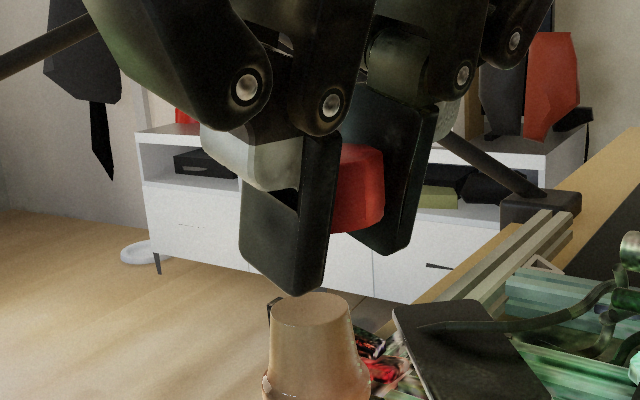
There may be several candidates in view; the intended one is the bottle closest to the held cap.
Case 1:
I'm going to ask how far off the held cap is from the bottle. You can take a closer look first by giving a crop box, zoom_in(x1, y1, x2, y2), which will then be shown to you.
zoom_in(240, 170, 450, 380)
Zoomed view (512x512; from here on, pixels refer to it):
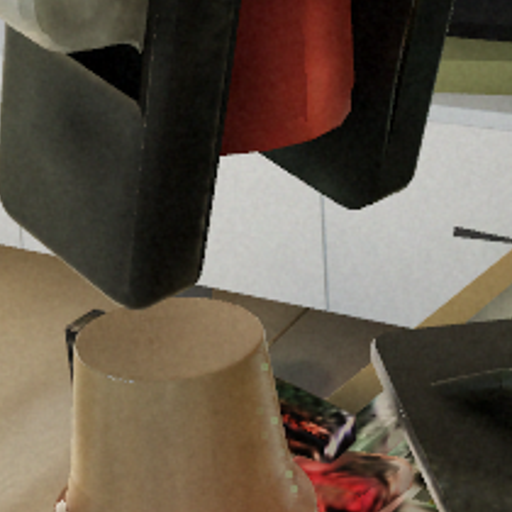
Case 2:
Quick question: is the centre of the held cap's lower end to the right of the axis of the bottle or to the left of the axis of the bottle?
Right
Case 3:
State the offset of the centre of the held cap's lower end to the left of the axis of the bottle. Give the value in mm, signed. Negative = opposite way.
-6.4
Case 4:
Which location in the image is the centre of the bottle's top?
(168, 336)
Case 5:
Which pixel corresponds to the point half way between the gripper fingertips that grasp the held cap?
(212, 200)
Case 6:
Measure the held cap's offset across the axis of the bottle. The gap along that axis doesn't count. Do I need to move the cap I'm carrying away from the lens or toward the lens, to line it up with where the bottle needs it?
I need to move it toward the lens.
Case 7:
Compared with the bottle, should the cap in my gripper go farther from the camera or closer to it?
It should go closer to the camera.
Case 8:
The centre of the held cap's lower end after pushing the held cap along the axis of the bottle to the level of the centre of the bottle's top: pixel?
(233, 313)
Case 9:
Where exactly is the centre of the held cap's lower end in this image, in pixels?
(220, 113)
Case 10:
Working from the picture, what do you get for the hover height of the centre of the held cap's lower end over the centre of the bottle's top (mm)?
20.5
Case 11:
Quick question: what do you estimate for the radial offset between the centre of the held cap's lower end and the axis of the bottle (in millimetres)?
7.4
